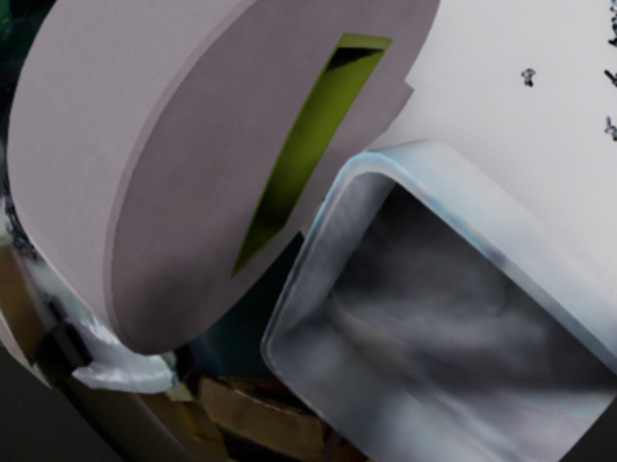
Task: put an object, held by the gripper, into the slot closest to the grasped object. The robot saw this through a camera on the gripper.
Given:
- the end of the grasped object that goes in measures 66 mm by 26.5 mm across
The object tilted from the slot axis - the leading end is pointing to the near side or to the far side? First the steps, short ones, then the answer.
If it were straight, the object would be seen about 84° from end-on
It's seen about 74° from end-on
Its tail end leans 84 - 74 = 10° to the near side, so its leading end points to the far side
=> far side

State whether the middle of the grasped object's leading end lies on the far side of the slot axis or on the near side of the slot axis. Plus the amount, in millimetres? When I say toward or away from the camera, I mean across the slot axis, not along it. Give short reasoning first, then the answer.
Leading end at (326, 251), slot at (300, 160)
Gap along the axis ≈ 21.1 mm
Pushed straight in, it lands at (256, 198)
Its miss has a component of 13.8 px to the near side
Scale that way ≈ 1.21 px/mm
Offset = 13.8 / 1.21 = 11.4 mm
=> near side, 11.4 mm

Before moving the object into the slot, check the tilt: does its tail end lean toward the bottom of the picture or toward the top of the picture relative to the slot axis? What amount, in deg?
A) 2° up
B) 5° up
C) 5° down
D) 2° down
C

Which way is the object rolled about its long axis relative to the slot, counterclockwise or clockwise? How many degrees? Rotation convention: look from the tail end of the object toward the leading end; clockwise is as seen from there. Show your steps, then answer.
Across its leading end, its midline runs from (288, 325) to (390, 140)
Matched to the slot, that would run from (288, 326) to (391, 140)
So it's rolled about 0°
=> 0°

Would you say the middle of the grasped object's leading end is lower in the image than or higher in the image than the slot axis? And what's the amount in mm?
lower, 13.8 mm

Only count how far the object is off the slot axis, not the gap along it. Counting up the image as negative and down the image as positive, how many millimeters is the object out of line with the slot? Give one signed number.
+13.8 mm
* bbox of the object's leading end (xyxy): [257, 134, 419, 350]
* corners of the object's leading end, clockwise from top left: (351, 148), (419, 134), (316, 304), (257, 350)
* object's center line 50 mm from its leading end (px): (495, 394)
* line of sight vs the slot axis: 73°
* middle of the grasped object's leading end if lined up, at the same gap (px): (364, 206)
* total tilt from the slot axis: 12°
